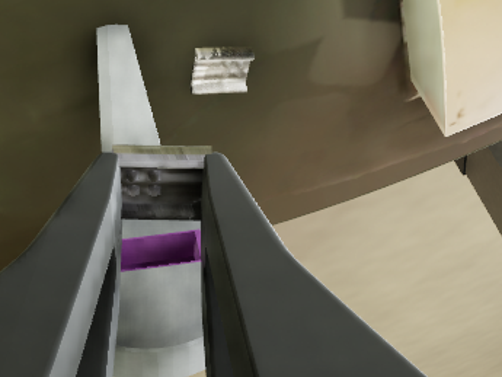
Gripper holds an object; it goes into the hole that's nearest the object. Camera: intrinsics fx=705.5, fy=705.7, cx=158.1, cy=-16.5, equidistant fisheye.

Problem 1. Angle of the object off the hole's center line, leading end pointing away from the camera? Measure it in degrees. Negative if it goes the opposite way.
-6
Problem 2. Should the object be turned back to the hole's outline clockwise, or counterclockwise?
counterclockwise
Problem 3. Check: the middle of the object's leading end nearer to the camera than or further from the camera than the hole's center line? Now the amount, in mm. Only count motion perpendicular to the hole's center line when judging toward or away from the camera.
nearer, 0.9 mm
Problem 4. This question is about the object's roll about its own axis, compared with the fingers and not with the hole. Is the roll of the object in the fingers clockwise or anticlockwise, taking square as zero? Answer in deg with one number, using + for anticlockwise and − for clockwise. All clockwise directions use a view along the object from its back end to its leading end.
-1
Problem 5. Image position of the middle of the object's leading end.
x=161, y=214
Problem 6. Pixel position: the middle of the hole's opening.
x=148, y=251
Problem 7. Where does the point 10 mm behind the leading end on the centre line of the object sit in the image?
x=161, y=169
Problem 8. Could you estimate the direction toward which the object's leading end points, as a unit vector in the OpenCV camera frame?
[0.01, 0.89, 0.45]
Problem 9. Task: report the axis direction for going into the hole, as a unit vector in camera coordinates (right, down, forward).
[0.02, 0.84, 0.55]
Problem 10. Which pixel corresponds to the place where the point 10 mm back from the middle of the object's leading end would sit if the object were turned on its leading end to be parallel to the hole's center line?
x=160, y=174
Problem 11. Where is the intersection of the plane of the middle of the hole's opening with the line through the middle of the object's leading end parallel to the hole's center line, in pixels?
x=163, y=255
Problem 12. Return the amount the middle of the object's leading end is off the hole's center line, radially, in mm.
2.7 mm
